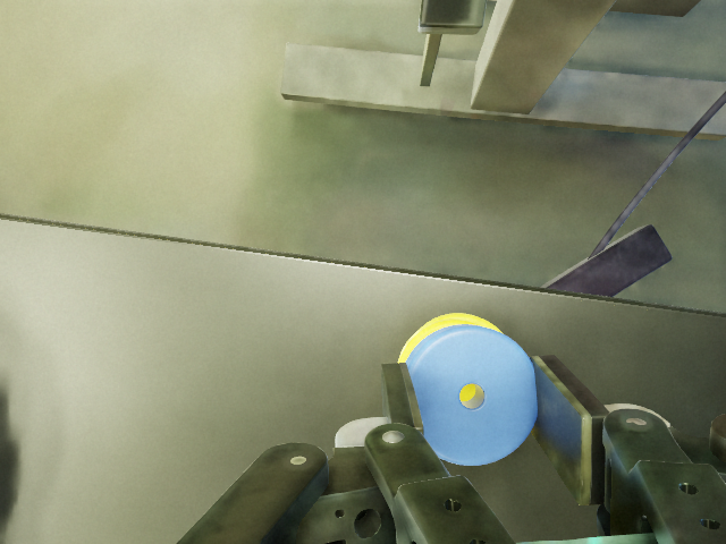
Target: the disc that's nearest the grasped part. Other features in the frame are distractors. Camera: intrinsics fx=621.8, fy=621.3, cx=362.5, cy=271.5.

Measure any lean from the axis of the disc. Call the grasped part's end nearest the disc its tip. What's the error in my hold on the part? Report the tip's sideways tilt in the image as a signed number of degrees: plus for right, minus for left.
-5°
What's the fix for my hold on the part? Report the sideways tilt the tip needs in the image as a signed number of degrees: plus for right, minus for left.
5°
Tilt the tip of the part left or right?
Right
